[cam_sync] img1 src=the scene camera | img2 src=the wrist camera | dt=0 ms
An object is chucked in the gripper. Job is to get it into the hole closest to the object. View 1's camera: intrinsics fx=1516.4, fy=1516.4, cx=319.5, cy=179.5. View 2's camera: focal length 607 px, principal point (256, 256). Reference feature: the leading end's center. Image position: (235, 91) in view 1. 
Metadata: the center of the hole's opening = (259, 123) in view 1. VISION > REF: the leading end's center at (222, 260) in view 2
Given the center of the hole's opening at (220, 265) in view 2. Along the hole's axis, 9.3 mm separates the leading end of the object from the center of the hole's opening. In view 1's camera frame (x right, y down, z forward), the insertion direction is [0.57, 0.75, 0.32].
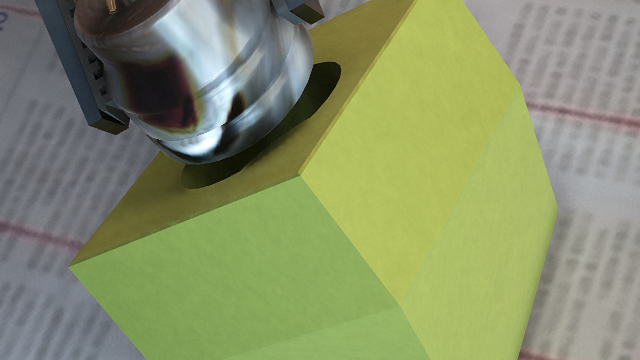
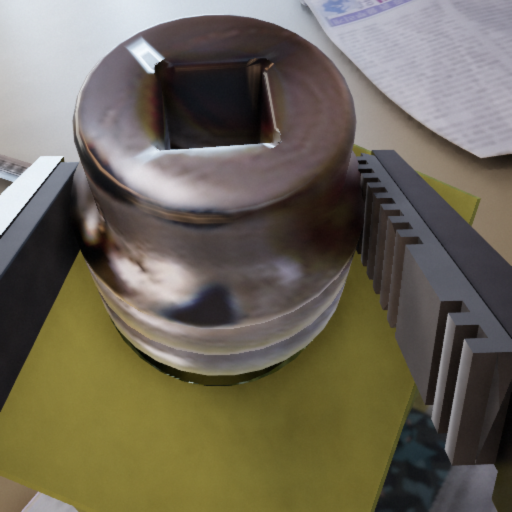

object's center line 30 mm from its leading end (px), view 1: (159, 3)
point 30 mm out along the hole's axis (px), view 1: (180, 20)
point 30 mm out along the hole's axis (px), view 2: (227, 228)
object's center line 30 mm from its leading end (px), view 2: (217, 145)
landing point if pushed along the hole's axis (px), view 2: (220, 269)
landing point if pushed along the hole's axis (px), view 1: (259, 122)
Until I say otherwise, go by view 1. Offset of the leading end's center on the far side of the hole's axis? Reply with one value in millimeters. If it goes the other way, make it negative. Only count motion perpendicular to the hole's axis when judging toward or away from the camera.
0.8
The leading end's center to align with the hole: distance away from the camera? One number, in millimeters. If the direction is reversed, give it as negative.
-0.8
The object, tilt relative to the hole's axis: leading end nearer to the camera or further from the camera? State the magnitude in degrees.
further, 20°
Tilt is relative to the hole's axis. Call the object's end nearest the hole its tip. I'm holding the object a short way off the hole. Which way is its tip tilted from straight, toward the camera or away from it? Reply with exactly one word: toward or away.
away
